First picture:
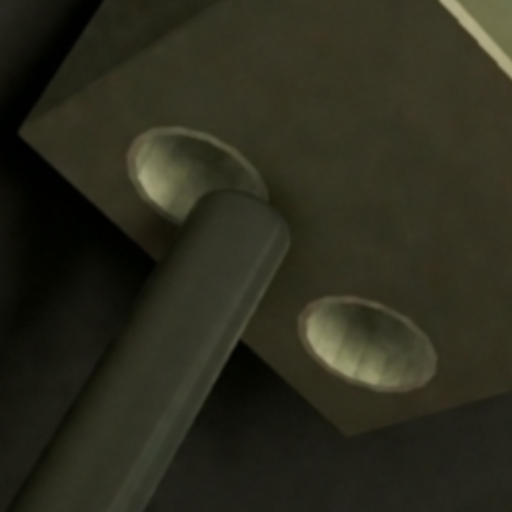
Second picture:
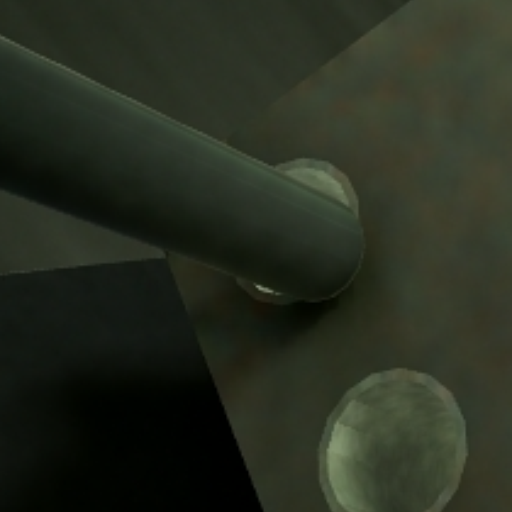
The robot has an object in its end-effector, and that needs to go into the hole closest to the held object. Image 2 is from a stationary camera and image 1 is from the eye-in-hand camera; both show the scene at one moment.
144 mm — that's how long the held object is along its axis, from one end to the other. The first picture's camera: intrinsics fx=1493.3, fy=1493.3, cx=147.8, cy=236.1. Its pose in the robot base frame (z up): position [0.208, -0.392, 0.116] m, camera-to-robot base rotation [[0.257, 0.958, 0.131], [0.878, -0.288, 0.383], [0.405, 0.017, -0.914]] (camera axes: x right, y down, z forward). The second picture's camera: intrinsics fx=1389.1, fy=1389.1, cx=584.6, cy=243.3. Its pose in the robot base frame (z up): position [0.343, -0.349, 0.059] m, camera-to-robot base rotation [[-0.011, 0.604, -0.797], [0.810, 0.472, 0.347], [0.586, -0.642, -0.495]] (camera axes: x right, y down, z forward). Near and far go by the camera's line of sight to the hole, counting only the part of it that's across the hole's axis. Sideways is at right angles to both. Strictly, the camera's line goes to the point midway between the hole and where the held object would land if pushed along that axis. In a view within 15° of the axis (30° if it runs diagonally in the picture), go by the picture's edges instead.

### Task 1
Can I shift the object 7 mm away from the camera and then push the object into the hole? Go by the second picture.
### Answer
Not yet. Tilt the object's rear end 5 degrees up in the image and 3 degrees towards the camera, pivoting on its leading end. Then make that move, and push it straight in.
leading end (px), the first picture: [249, 214]
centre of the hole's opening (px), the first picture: [197, 183]
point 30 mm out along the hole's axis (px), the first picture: [84, 396]
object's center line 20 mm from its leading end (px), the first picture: [167, 356]
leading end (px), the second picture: [329, 254]
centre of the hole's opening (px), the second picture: [292, 230]
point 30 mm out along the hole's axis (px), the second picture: [95, 116]
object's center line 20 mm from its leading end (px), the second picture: [192, 195]
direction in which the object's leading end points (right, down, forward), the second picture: [0.47, 0.27, 0.84]
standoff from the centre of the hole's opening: 1 mm
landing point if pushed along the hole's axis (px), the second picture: [333, 256]
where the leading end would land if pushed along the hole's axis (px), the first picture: [251, 210]
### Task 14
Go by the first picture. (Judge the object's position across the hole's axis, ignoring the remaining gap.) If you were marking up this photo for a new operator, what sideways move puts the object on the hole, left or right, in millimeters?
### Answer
Left, 7 mm
